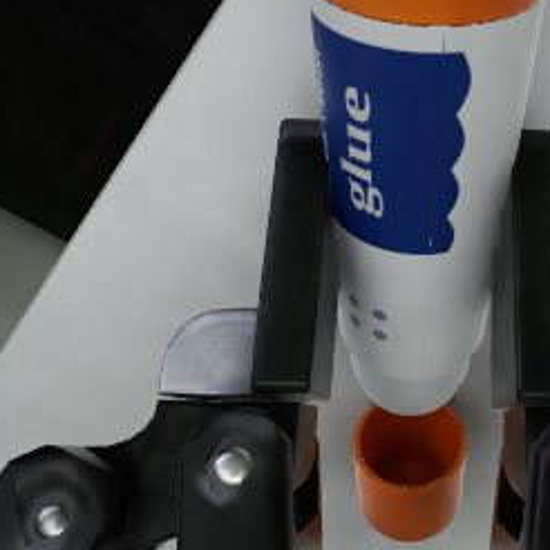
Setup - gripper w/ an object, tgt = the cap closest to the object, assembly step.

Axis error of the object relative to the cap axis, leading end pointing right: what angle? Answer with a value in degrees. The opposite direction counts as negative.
-1
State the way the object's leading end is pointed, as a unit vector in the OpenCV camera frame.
[-0.04, 0.72, 0.69]
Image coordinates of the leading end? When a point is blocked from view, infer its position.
[409, 369]
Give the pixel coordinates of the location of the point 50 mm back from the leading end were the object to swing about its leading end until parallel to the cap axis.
[411, 156]
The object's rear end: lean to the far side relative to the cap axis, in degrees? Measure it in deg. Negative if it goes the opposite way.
-7
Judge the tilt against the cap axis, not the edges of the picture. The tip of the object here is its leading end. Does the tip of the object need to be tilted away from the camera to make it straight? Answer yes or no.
no
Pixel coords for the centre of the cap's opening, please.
[410, 438]
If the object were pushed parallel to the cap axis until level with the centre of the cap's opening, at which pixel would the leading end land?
[409, 448]
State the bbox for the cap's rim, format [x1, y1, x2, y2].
[358, 396, 461, 486]
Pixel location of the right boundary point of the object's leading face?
[460, 370]
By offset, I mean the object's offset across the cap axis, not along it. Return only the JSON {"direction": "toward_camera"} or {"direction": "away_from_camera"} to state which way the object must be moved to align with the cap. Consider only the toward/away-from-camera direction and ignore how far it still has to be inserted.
{"direction": "away_from_camera"}
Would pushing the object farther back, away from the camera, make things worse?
No
